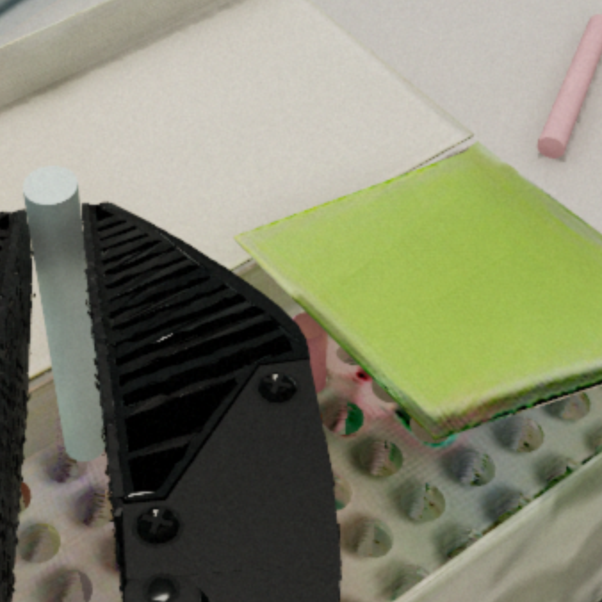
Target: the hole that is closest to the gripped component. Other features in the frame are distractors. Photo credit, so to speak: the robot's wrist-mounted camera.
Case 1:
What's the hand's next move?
It's lined up and straight, so slide it straight in.
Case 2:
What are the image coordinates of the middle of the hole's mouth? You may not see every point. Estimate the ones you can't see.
[96, 507]
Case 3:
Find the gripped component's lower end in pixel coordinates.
[85, 445]
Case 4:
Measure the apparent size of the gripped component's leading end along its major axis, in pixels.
41 px
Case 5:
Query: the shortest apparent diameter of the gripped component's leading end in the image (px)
35 px
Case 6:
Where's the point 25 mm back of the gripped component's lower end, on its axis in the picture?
[74, 365]
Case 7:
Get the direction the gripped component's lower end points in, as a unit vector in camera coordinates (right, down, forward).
[0.05, 0.75, 0.66]
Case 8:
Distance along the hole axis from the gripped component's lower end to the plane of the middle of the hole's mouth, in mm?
22.4 mm
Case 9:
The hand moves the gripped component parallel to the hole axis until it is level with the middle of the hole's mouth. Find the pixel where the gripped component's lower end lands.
[97, 508]
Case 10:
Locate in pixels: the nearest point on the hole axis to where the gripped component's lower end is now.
[85, 444]
